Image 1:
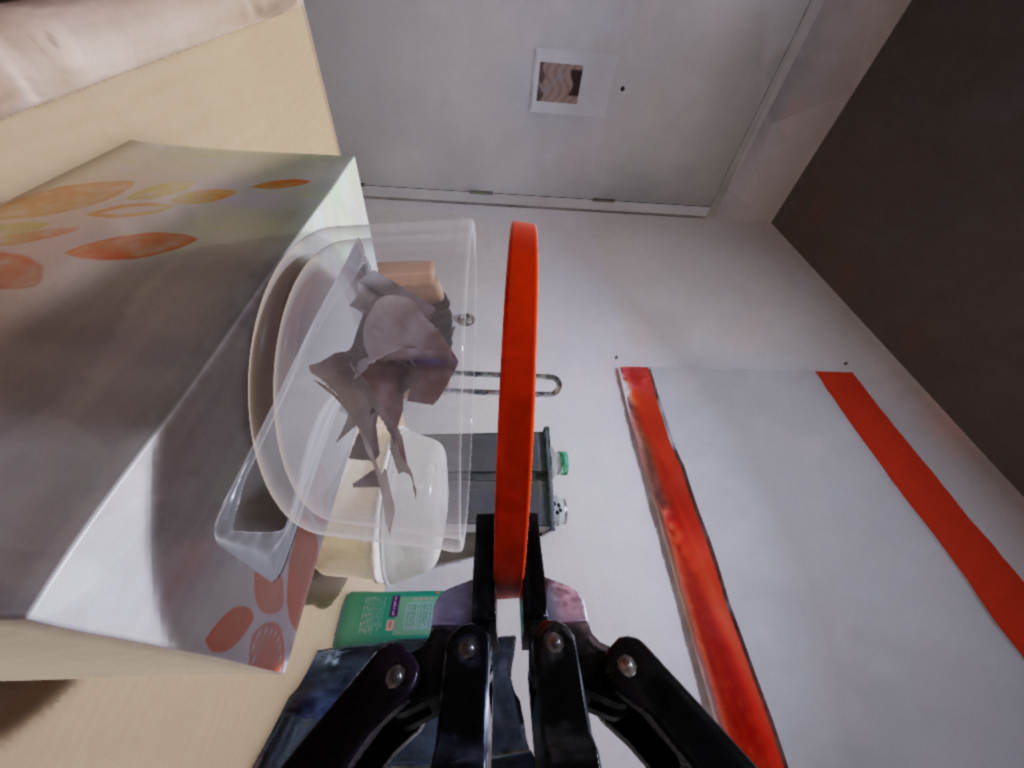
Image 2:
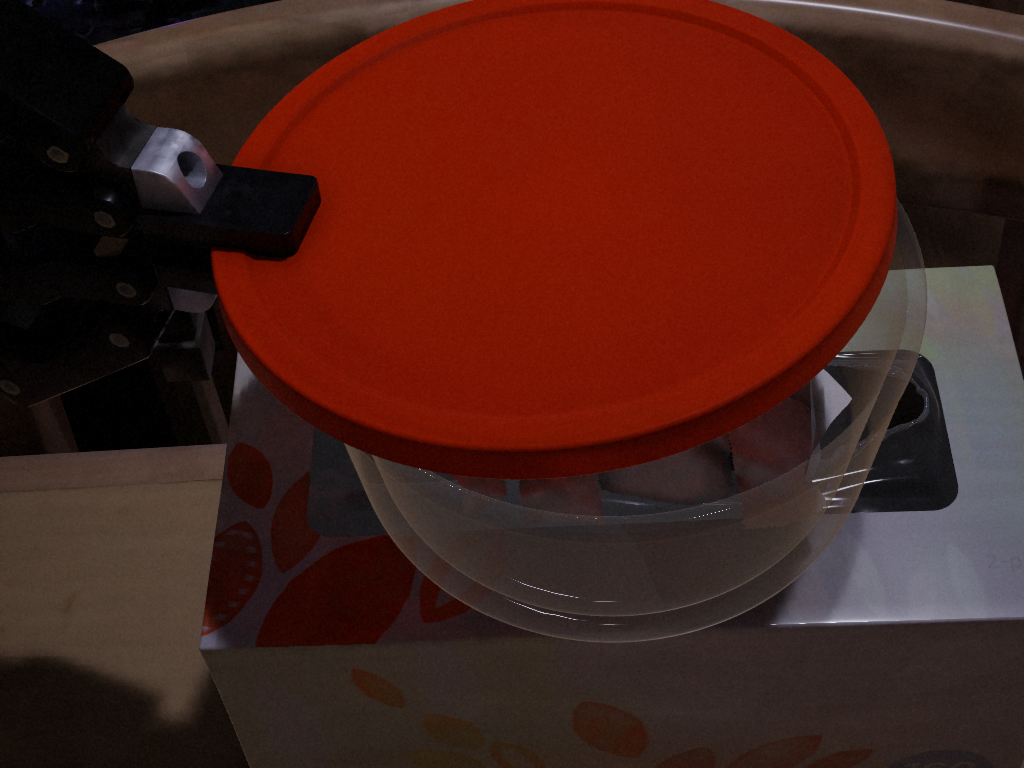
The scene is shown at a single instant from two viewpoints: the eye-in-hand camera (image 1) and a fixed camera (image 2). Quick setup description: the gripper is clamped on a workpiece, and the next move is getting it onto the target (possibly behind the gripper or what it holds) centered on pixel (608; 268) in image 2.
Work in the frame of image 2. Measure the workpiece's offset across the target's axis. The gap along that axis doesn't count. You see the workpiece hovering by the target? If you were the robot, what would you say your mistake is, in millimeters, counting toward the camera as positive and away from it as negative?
-2.3 mm
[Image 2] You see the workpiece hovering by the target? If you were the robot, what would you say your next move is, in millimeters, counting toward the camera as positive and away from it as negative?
+2.3 mm
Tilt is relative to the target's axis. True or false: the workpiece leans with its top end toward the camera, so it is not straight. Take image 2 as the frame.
False
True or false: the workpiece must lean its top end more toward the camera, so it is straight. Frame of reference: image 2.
True
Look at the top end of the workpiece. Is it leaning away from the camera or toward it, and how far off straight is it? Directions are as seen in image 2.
Away from the camera, 3 degrees
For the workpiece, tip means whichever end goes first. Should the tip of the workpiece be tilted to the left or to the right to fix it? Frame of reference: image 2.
The tip should be tilted to the left.
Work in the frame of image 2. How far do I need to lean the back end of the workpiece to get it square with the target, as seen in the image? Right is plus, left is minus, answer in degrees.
4°
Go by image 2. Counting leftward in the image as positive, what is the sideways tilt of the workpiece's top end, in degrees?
4°
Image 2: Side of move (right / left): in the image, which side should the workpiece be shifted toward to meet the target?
Right
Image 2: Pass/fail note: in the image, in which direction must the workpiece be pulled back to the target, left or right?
Right
